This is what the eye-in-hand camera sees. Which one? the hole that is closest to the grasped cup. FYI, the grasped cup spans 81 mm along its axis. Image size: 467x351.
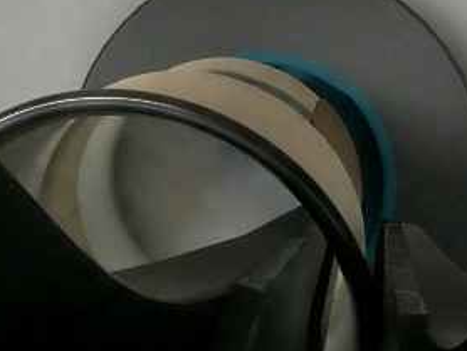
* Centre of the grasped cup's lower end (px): (232, 180)
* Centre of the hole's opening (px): (259, 182)
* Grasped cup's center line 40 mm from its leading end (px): (194, 238)
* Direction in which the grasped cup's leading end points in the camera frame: [0.11, -0.29, 0.95]
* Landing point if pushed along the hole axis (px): (247, 177)
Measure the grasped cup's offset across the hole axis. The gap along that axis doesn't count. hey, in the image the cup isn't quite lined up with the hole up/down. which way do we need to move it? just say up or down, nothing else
down
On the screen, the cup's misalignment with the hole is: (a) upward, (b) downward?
(a) upward
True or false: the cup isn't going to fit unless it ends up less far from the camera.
True
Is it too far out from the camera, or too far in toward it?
Too far out from the camera, 3.2 mm.
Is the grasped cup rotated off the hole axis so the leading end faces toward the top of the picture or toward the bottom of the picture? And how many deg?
Up, 15 degrees
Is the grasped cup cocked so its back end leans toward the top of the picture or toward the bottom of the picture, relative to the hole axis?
Down
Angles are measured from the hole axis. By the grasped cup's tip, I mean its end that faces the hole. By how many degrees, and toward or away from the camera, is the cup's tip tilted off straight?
5 degrees, away from the camera.
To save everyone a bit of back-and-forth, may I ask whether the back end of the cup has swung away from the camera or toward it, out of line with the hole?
Toward
